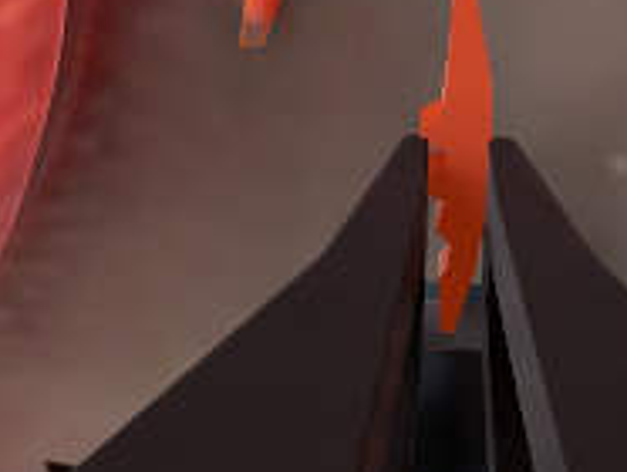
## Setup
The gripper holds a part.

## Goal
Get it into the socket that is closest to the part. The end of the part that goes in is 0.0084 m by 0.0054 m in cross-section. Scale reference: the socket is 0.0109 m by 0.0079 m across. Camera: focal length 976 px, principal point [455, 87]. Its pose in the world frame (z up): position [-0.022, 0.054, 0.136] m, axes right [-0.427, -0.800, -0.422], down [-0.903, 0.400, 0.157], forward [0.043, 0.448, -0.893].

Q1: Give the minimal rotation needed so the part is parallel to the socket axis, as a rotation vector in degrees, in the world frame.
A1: [-5, -7, -3]
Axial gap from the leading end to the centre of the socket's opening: 3 mm
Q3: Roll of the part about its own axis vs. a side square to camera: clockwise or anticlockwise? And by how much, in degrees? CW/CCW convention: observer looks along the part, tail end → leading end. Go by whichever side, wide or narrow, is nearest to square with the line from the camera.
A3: 2° anticlockwise
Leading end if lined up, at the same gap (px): [450, 308]
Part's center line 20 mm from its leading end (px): [456, 183]
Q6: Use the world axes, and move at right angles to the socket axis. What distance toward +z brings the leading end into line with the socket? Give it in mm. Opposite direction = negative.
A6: -2
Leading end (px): [447, 319]
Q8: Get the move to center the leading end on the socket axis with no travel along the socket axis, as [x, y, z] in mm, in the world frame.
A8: [0.9, 0.0, -1.8]
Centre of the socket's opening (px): [449, 324]
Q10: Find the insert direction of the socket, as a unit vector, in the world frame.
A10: [-0.72, 0.61, -0.33]
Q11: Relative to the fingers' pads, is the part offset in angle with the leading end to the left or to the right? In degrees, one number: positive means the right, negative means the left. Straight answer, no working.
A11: -1
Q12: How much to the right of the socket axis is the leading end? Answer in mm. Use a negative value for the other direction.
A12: 0
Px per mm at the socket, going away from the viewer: 5.6
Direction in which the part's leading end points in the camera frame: [-0.06, 0.91, 0.40]
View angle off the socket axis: 44°
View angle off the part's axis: 53°
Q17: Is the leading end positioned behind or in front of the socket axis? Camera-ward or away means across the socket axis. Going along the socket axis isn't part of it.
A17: In front
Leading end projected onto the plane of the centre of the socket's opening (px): [446, 336]
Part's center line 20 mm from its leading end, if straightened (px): [454, 198]
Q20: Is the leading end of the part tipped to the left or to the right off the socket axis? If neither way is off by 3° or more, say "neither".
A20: neither
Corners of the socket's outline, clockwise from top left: [410, 301], [490, 305], [490, 349], [406, 345]
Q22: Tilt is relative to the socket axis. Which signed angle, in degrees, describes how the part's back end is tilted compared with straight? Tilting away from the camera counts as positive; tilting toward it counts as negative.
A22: +9°
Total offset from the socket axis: 2 mm
